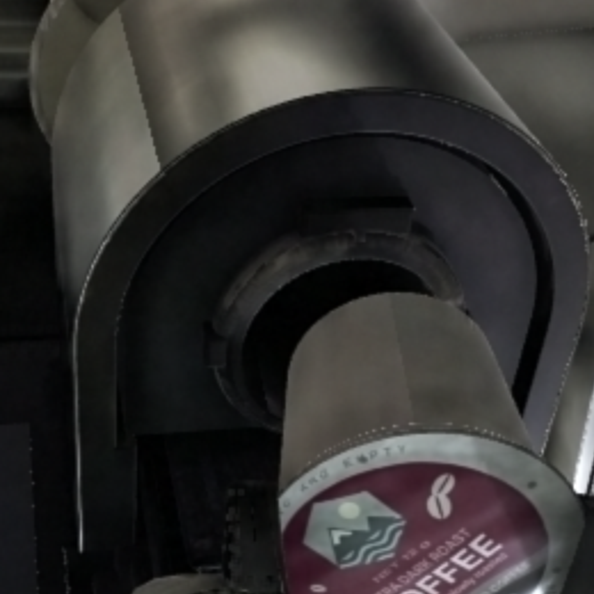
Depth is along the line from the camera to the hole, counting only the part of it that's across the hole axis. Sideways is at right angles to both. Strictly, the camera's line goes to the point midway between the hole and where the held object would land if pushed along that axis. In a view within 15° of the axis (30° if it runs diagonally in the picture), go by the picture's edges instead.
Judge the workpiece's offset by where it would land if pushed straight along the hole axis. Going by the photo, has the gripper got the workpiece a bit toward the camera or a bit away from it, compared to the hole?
A bit toward the camera, 21.8 mm.
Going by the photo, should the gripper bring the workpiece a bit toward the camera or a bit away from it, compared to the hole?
A bit away from the camera, 21.8 mm.
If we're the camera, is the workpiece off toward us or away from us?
toward us
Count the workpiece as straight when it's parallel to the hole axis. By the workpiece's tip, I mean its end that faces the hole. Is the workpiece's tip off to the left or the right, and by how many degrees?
The right, 10°
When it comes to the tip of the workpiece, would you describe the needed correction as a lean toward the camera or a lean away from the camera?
Toward
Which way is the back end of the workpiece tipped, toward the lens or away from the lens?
Toward the lens
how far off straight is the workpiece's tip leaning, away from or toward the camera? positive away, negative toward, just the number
+5°
